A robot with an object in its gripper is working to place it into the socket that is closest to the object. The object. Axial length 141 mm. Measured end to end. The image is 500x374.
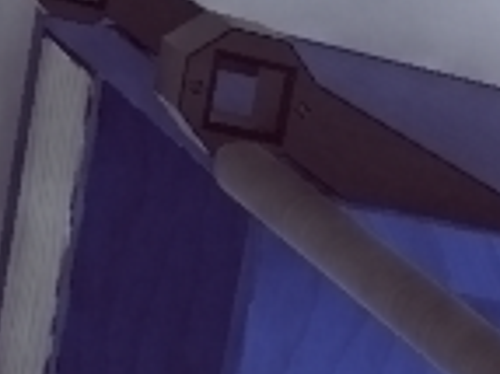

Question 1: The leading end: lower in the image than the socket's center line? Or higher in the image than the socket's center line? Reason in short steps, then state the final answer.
Leading end at x=229, y=157, socket at x=249, y=98
Gap along the axis ≈ 2.4 mm
Pushed straight in, it lands at x=224, y=153
Its miss has a component of 51.0 px down in the image
Scale that way ≈ 9.37 px/mm
Offset = 51.0 / 9.37 = 5.4 mm
=> Lower

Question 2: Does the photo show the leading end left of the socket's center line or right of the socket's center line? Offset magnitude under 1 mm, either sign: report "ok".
Left

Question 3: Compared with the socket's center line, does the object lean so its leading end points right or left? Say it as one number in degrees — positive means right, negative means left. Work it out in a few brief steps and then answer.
Leading end at x=229, y=157
50 mm back along its center line: x=427, y=316
If it were straight, that would be at x=370, y=277
The difference has a component of 51.2 px right
At about 11.16 px/mm, that's 51.2 / 11.16 = 4.6 mm
Its back end leans asin(4.6 / 50) = 5° that way, so its leading end points left
=> -5

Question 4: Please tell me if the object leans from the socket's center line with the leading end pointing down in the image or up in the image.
Up
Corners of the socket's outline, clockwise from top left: x=219, y=54, x=292, y=72, x=278, y=141, x=206, y=125
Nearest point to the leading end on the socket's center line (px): x=255, y=102
